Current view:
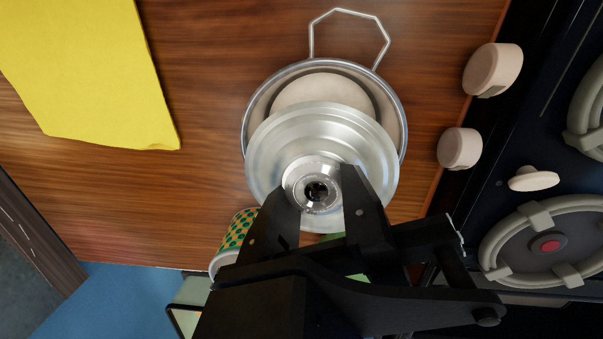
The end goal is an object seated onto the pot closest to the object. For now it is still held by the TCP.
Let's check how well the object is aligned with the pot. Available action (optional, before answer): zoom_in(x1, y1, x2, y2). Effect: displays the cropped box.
zoom_in(160, 0, 470, 310)
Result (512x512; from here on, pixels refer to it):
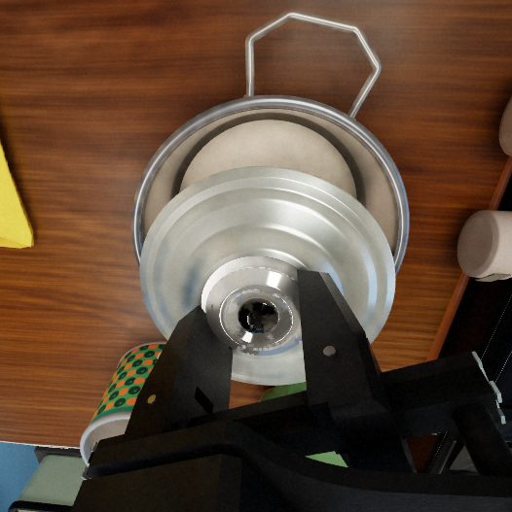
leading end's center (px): (261, 292)
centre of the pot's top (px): (265, 248)
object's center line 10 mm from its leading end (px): (259, 307)
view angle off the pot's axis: 25°
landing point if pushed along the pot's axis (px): (261, 283)
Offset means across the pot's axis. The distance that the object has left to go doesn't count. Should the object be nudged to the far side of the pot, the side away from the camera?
No
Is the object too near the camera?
No
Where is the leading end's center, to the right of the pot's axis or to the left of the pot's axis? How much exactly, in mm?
1.4 mm left
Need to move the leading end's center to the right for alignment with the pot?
yes
